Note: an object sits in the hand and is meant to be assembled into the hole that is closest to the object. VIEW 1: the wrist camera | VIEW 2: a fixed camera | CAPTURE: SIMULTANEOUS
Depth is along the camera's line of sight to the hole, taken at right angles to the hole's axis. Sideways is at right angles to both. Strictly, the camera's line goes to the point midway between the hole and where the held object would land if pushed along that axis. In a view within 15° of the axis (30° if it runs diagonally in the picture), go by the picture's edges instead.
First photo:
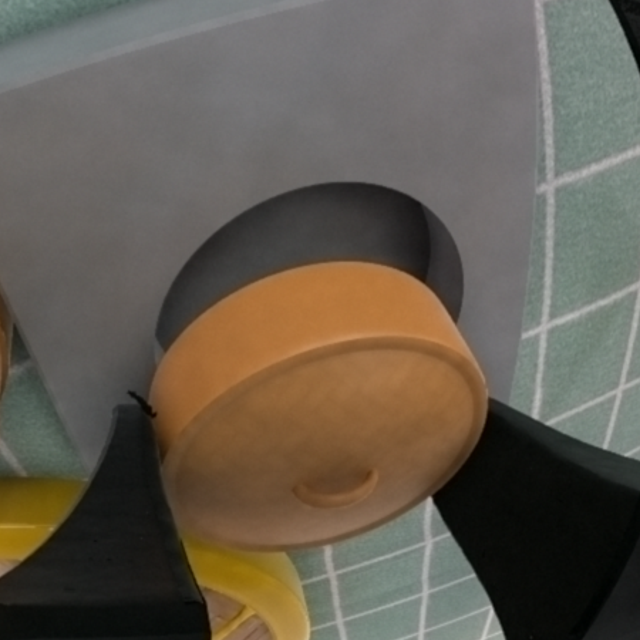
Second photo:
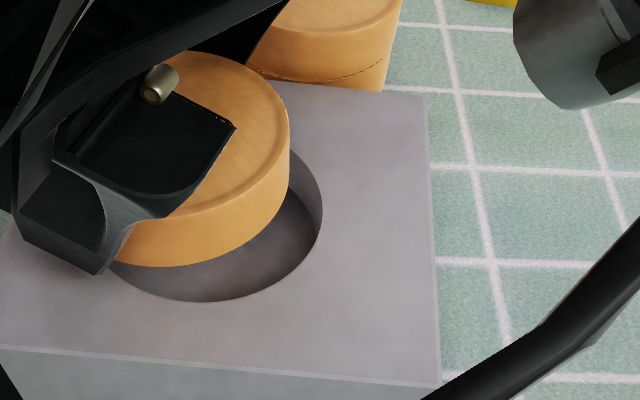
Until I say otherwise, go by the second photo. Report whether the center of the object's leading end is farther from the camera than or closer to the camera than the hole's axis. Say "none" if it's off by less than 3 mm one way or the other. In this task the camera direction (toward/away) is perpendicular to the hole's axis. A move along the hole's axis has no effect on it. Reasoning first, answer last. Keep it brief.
The second photo: leading end at (172, 174), hole at (205, 203)
The first photo: leading end at (306, 391), hole at (317, 333)
Let g be the gap along the axis, d the offset away from the second photo's camera, and s the offset to the right in the second photo
s ≈ -8.2 mm
In the second photo it looks 7.8 mm out along the axis: 0.65 g + 0.76 d + 0.02 s = 7.8
In the first photo it looks -6.6 mm across the axis (right is positive): -1.0 d + 0.05 s = -6.6
Solving: g = 5.0 mm, d = 6.2 mm
=> farther

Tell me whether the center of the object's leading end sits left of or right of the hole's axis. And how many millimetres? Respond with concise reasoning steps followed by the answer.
Leading end at (172, 174), hole at (205, 203)
Gap along the axis ≈ 5.1 mm
Pushed straight in, it lands at (173, 187)
Its miss has a component of 31.1 px left
Scale that way ≈ 3.78 px/mm
Offset = 31.1 / 3.78 = 8.2 mm
=> left, 8.2 mm

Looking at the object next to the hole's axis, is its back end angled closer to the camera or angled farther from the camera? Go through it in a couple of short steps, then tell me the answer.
If it were straight, the object would be seen about 42° from end-on
It's seen about 44° from end-on
Its back end leans 44 - 42 = 2° farther from the camera, so its leading end points closer to the camera
=> farther

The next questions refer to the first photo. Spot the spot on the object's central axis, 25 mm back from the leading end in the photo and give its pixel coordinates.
(340, 499)

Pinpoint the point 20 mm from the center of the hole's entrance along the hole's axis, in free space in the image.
(350, 407)

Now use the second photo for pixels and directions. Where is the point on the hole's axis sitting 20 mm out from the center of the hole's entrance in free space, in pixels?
(204, 151)

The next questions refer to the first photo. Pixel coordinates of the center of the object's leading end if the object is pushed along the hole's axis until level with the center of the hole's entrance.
(299, 374)

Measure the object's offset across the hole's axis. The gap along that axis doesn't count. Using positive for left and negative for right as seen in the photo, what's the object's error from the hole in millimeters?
+6.3 mm

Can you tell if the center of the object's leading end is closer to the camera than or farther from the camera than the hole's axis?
farther

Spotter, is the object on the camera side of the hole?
No
